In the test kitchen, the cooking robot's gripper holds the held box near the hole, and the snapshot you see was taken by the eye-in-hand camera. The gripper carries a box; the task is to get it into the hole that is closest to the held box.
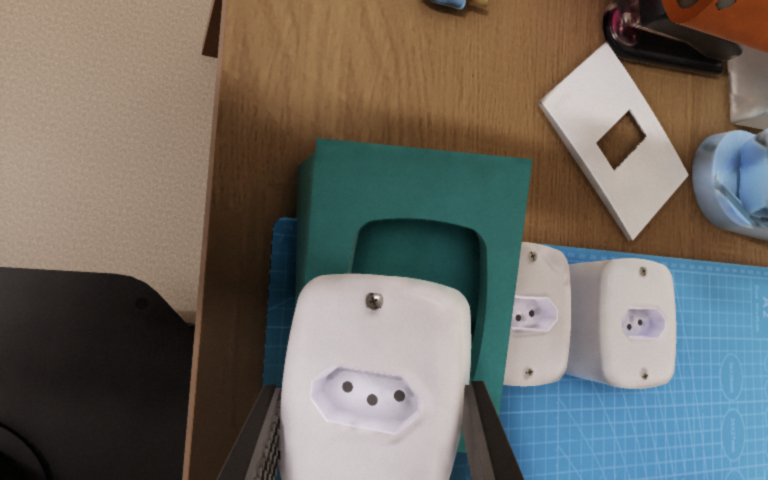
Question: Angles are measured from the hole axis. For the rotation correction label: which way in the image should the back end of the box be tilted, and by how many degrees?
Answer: Right, 12.5°
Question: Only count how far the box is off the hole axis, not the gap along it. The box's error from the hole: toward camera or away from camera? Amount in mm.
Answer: Away from camera, 22.1 mm.
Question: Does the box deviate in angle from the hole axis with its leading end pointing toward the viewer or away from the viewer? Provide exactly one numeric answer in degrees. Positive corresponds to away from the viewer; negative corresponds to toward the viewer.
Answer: 9.8
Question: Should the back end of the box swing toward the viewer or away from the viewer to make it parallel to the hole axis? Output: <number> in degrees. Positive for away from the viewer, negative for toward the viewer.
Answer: 9.8
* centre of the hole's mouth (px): (414, 311)
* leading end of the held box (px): (396, 372)
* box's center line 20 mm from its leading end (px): (384, 382)
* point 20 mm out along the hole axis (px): (414, 324)
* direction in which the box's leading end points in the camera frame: [0.26, 0.05, 0.97]
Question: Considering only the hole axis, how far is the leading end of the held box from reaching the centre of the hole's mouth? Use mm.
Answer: Hard to tell when looking along the axis: probably 8 to 33 mm. A look from the side would settle it.
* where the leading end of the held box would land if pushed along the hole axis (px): (397, 360)
